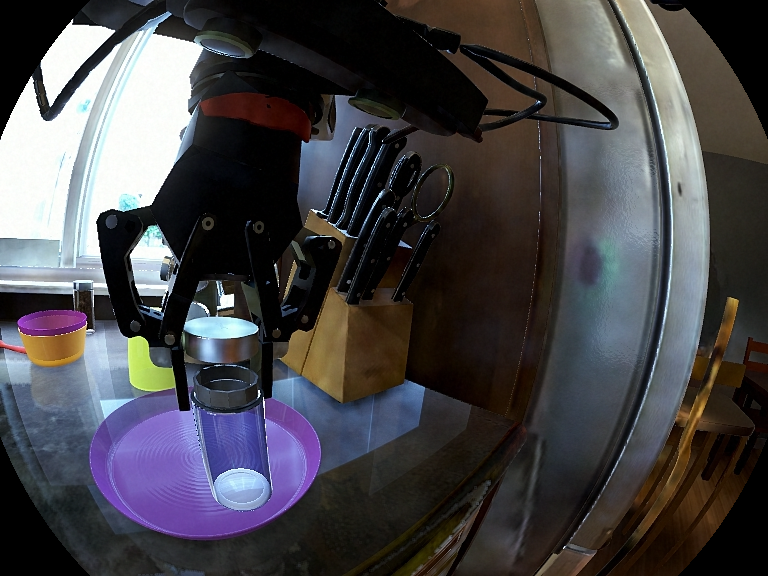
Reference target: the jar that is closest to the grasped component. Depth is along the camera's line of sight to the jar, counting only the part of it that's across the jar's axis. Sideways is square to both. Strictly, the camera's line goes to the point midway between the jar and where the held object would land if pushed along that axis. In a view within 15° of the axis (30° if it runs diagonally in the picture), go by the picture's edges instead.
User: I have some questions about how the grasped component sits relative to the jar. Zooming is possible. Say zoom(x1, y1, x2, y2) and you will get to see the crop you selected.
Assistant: zoom(160, 300, 300, 440)
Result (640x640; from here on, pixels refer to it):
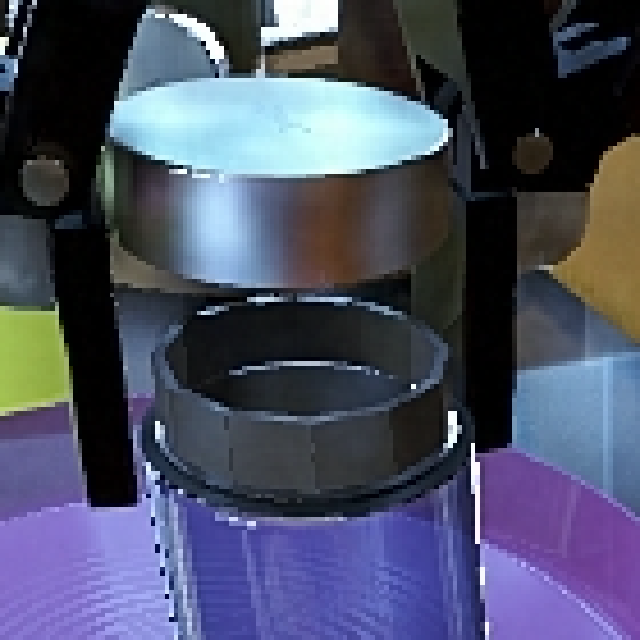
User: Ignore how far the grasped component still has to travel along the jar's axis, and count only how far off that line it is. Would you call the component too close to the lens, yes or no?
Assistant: No
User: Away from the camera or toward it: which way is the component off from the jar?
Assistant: away
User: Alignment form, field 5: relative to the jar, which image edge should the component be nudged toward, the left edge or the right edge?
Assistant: Right edge
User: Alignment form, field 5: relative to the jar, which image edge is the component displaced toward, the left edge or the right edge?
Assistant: Left edge
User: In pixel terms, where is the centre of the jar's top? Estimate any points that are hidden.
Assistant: (300, 352)
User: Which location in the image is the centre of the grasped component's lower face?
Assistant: (278, 219)
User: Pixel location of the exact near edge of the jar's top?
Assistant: (307, 422)
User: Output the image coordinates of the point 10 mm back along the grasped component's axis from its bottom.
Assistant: (277, 140)
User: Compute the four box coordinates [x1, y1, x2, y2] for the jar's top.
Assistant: [154, 295, 448, 422]
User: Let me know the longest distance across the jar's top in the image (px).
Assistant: 295
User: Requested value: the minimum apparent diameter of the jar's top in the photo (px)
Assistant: 126
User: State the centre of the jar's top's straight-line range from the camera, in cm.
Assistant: 16.6 cm
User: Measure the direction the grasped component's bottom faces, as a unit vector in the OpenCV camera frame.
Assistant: [-0.12, 0.99, 0.10]
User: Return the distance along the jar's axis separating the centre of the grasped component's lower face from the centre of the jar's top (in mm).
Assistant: 15
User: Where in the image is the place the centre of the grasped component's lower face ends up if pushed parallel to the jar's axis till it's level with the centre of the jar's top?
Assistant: (284, 333)
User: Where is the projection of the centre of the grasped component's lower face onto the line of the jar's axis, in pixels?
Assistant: (294, 235)
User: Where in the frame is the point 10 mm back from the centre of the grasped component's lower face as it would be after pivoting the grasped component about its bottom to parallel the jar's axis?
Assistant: (276, 139)
